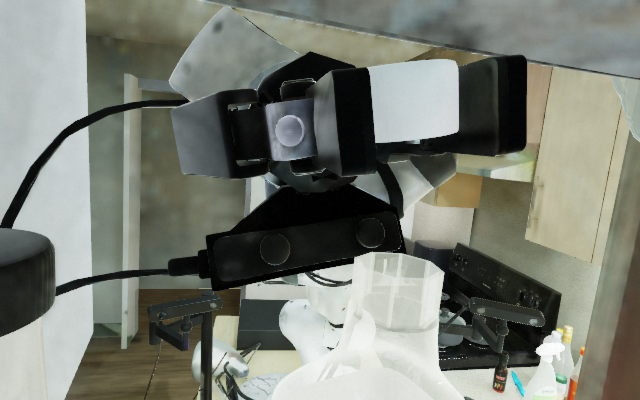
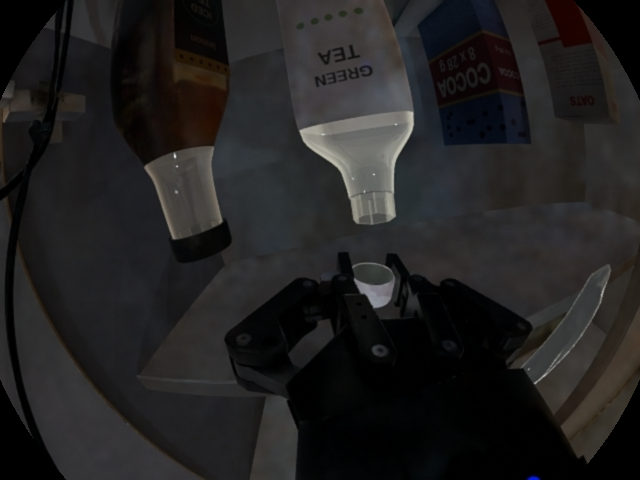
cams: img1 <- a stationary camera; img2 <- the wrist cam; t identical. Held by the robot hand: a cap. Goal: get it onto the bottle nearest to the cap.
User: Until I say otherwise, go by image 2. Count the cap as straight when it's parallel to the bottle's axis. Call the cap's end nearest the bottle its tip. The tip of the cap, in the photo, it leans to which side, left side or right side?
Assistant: right
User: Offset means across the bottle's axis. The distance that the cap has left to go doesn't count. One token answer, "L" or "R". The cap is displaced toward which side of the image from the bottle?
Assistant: L
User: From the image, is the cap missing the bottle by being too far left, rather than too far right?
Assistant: Yes
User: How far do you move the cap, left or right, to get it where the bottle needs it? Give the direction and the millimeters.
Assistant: 4.8 mm right
